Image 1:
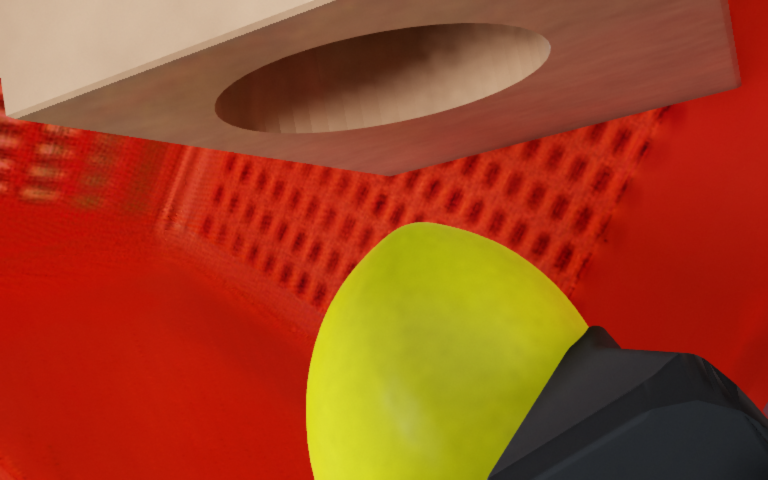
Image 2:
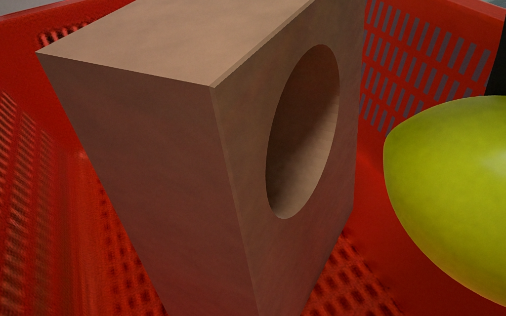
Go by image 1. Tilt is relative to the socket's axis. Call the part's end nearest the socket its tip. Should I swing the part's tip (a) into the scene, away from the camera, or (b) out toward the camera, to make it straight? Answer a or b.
a
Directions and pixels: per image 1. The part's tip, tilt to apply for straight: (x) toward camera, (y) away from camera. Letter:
y
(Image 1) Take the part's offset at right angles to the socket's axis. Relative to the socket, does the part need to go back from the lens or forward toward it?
Back from the lens, 5 mm.
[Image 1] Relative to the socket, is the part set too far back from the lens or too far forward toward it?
Too far forward toward the lens, 5 mm.
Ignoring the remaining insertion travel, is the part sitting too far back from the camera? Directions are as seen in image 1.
No.
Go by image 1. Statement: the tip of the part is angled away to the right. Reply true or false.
false
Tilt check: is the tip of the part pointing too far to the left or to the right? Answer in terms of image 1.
left
